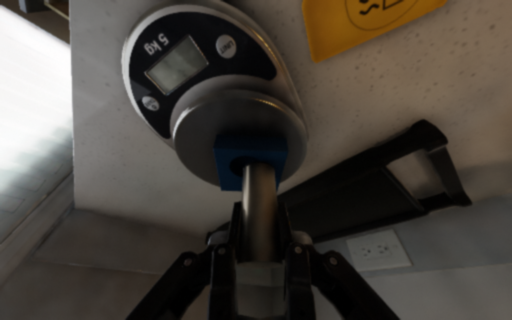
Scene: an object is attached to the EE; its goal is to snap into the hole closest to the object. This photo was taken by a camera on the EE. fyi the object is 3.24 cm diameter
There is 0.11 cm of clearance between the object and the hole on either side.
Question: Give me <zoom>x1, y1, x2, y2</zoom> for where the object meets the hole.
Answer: <zoom>180, 130, 340, 290</zoom>
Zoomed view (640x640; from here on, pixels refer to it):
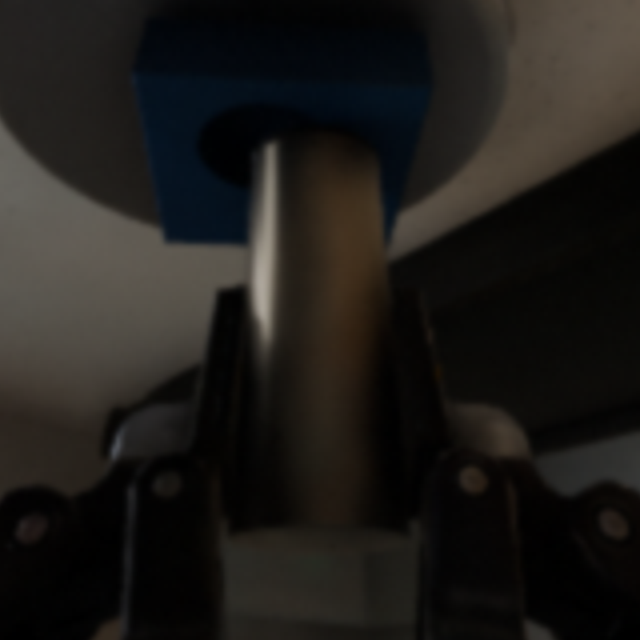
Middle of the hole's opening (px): [266, 151]
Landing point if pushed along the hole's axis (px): [315, 160]
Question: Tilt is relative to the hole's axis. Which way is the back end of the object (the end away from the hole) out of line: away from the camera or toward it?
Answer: Away from the camera
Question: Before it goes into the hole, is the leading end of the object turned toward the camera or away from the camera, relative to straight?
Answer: toward
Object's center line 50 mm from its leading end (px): [317, 361]
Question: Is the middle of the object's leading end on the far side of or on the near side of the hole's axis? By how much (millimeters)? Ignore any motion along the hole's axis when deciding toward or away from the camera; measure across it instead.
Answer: Far side, 3 mm
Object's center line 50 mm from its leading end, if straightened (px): [314, 358]
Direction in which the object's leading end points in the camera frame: [0.00, -0.76, 0.65]
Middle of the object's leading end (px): [315, 165]
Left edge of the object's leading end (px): [251, 163]
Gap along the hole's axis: 2 mm
